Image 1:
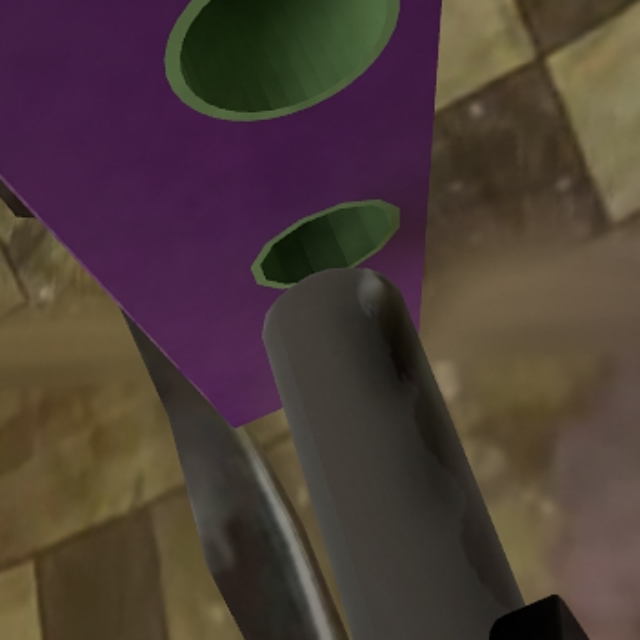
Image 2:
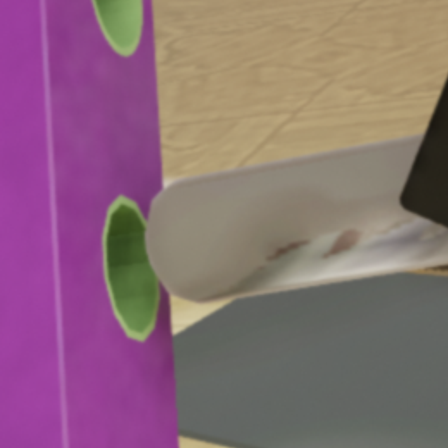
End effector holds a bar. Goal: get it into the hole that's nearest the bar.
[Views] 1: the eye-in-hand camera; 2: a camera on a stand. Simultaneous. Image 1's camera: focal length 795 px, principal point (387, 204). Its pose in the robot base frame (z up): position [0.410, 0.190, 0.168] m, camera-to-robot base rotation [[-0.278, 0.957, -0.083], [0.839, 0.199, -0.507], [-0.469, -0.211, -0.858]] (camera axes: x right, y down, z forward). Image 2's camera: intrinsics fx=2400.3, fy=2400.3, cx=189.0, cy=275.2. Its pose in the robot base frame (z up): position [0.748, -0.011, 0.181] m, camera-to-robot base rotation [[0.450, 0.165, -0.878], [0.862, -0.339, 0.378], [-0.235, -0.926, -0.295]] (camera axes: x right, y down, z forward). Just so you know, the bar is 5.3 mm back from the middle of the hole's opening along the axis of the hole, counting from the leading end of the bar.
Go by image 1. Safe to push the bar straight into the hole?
Not yet. Swing the bar's back end 4 deg to the right, pivoting on its leading end. Move the bar 3.0 mm to the right and 2.6 mm away from the viewer. Then push it straight in.
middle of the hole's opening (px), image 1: (328, 246)
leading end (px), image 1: (319, 280)
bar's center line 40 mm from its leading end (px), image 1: (423, 580)
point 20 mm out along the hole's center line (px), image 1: (383, 371)
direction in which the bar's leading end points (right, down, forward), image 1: [-0.34, -0.83, 0.43]
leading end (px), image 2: (154, 246)
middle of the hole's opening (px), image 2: (131, 268)
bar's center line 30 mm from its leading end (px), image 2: (331, 218)
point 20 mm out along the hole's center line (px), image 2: (249, 252)
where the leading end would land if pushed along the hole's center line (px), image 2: (123, 251)
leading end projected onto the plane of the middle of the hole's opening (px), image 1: (306, 248)
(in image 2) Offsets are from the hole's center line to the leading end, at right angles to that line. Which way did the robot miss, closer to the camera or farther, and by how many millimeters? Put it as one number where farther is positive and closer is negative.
-2.6 mm
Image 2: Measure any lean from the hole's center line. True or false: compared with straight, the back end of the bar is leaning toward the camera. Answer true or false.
true
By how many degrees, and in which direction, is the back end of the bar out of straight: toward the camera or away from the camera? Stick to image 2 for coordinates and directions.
4°, toward the camera
